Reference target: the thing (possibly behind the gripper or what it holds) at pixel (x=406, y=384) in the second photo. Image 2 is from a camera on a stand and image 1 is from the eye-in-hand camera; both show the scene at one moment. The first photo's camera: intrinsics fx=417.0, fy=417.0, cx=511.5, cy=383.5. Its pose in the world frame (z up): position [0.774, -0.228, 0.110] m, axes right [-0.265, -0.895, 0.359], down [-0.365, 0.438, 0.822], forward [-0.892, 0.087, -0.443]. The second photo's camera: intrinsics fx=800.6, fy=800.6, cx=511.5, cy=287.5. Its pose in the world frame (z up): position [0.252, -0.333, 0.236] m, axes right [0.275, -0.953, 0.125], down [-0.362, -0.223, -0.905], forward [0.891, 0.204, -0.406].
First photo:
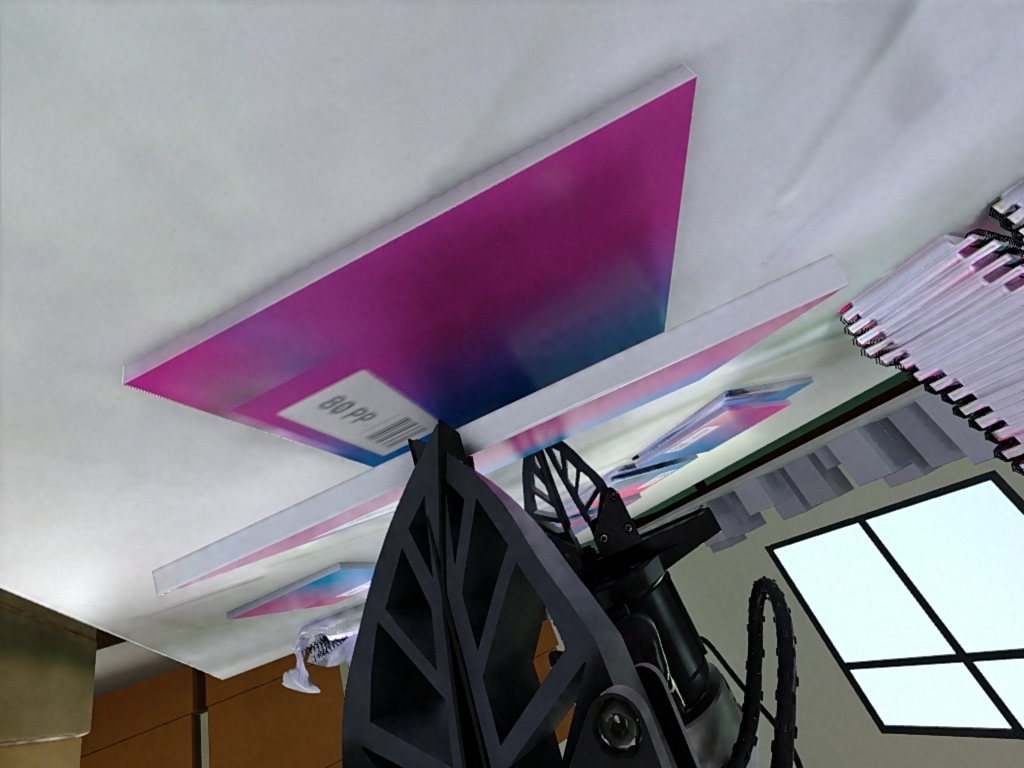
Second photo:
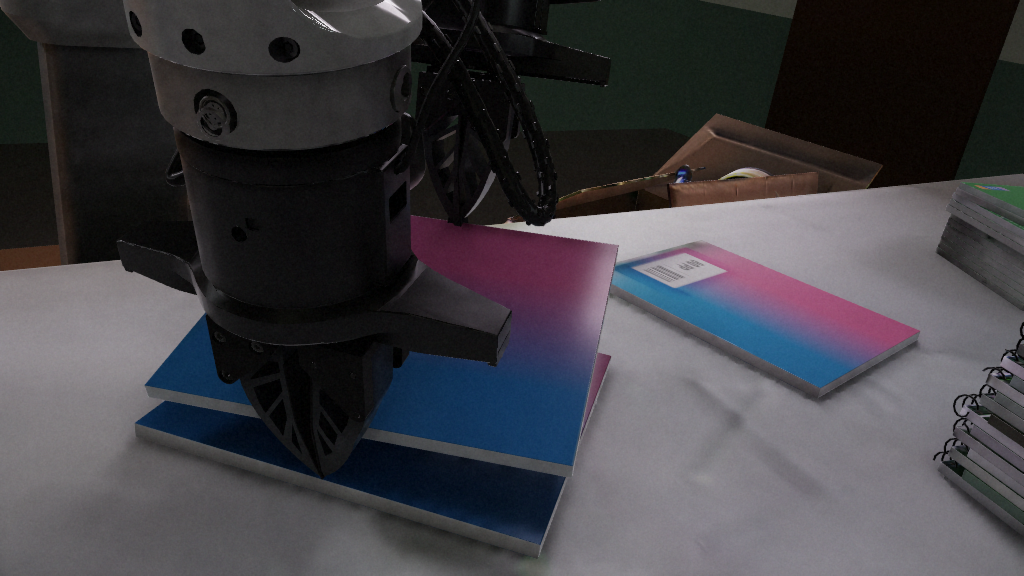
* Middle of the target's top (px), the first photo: (486, 363)
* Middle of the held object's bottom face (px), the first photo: (514, 435)
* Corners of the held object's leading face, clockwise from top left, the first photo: (151, 571), (832, 253), (693, 369), (415, 493)
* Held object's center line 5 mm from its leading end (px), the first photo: (519, 446)
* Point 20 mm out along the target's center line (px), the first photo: (500, 398)
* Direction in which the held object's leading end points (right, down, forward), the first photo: [-0.39, -0.90, 0.20]
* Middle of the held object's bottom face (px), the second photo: (410, 317)
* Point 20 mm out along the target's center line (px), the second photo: (408, 352)
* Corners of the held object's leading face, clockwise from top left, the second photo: (301, 209), (617, 255), (571, 478), (148, 397)
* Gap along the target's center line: 40 mm
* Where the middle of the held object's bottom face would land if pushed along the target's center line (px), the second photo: (405, 384)
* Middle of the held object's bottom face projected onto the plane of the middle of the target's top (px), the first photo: (484, 364)
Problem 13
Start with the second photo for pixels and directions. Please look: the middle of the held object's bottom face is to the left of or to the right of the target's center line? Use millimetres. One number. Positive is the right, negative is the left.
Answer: 0
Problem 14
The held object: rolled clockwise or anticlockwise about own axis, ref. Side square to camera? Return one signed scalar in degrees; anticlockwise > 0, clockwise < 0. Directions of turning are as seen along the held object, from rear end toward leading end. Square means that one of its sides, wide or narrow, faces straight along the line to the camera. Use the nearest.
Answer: -20.7
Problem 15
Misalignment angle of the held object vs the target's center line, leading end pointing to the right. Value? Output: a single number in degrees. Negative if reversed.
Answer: 6.5
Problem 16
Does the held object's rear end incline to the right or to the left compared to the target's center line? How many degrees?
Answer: Left, 6.5°
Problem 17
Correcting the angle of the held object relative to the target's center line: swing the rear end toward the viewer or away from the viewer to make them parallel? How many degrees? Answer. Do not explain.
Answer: Away, 13.0°
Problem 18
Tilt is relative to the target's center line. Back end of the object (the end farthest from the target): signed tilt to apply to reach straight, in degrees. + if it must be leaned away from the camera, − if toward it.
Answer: 13.0°
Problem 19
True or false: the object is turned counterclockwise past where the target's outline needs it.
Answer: True
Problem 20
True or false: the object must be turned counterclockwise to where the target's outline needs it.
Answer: False
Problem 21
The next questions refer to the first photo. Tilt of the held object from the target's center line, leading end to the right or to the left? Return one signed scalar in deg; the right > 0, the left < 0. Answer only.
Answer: -0.4
